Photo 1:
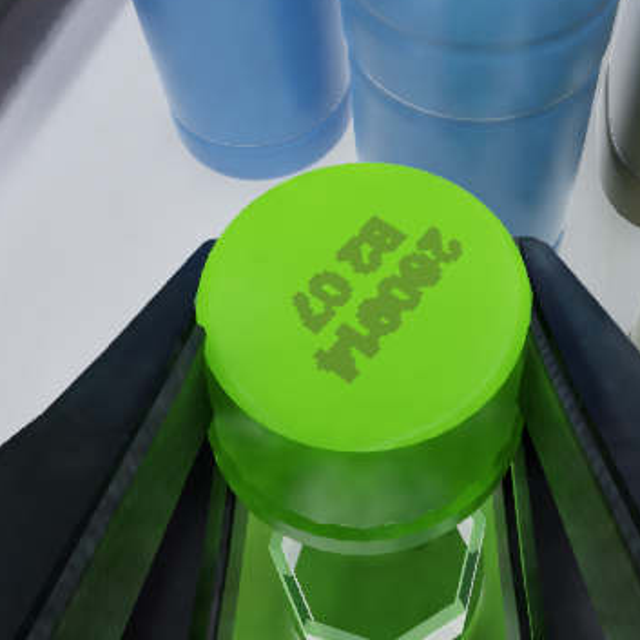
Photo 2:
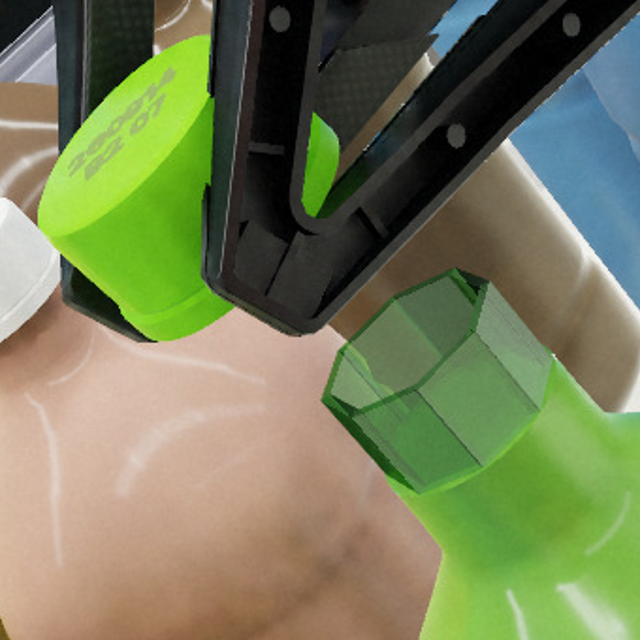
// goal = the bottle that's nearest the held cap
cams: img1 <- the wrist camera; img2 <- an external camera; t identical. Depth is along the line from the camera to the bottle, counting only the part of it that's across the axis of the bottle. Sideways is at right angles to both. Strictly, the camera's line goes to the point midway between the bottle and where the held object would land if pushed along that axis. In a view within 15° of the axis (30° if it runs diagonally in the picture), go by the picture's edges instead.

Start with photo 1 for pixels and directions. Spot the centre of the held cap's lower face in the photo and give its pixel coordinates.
(367, 385)

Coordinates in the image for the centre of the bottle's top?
(377, 532)

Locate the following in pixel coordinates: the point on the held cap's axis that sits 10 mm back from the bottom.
(365, 333)

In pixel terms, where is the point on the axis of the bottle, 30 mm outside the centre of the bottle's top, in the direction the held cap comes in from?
(365, 450)

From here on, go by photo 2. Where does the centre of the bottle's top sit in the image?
(404, 341)

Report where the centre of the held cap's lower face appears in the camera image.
(237, 230)

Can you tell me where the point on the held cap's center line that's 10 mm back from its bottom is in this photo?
(176, 176)

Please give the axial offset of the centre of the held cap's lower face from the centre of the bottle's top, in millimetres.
26.6

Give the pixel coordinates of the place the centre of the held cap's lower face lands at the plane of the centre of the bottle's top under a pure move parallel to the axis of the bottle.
(371, 385)

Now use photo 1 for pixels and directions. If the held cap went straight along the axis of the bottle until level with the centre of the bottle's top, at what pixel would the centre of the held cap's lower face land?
(376, 466)

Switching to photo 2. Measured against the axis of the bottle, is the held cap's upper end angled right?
no

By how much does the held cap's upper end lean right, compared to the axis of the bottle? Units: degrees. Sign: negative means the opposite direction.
-7

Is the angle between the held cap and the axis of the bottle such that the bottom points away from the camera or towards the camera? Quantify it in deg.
1° away

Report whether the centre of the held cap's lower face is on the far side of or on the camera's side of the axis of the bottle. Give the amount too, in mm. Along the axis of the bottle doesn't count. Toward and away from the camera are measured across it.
3.6 mm to the camera's side

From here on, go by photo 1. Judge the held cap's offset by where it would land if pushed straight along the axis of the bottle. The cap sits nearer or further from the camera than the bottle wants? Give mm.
Further, 7.5 mm.

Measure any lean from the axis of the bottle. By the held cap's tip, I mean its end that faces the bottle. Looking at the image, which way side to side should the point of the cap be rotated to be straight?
Right

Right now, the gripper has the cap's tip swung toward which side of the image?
Left
